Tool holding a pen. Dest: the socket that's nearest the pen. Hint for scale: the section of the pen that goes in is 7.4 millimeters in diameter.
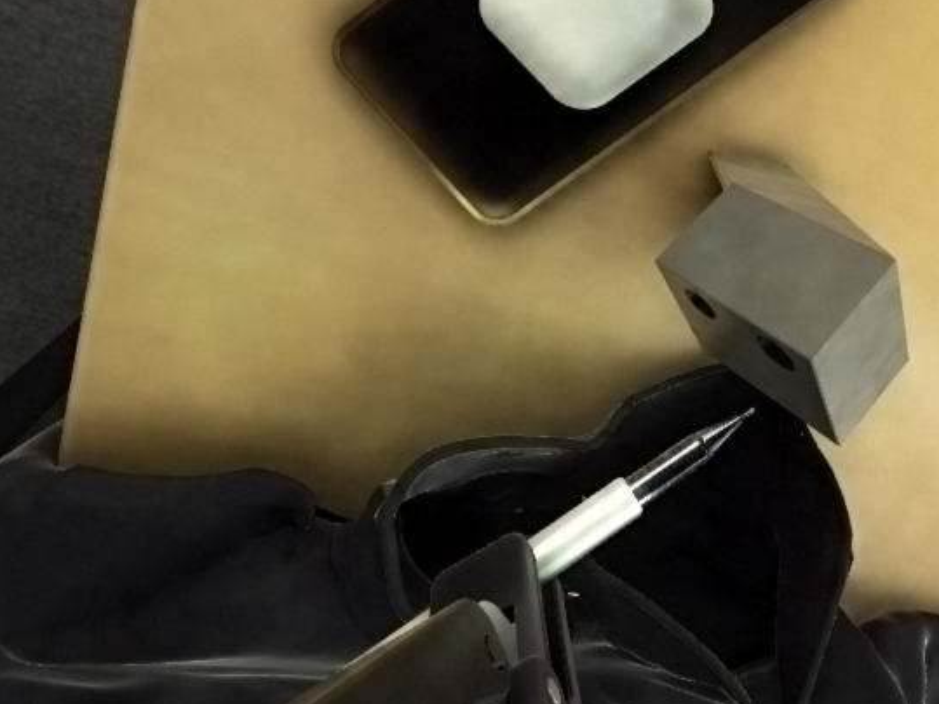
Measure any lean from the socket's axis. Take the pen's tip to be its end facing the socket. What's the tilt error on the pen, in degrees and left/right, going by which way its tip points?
13° right
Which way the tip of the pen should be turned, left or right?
It should be turned to the left.
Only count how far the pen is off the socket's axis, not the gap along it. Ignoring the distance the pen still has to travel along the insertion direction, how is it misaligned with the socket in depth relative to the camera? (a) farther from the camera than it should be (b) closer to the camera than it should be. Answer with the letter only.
b
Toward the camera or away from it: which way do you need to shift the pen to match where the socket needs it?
Away
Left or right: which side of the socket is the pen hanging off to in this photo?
right
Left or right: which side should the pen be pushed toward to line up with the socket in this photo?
left
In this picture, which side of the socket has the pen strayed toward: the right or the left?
It has strayed toward the right.
